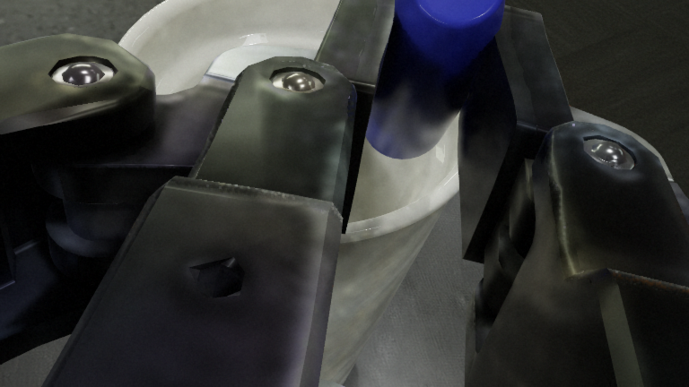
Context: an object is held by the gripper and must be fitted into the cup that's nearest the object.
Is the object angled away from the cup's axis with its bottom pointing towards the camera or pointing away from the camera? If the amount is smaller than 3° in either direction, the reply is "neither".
away
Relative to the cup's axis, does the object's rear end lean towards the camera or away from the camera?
towards
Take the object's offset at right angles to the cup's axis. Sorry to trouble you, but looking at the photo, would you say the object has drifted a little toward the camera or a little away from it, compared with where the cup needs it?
toward
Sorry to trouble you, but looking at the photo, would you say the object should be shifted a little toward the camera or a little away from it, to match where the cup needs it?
away
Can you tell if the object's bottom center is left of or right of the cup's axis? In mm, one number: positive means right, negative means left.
23
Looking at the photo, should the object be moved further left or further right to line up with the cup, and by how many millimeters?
Further left, 23 mm
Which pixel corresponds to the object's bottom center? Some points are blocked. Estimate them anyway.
(404, 118)
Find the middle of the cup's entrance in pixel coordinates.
(303, 79)
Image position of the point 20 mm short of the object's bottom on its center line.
(421, 80)
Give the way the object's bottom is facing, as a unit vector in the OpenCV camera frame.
[-0.05, 0.22, 0.97]
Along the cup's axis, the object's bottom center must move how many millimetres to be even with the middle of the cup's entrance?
10 mm
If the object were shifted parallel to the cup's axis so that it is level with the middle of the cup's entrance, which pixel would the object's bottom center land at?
(395, 151)
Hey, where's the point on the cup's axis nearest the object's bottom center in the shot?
(307, 44)
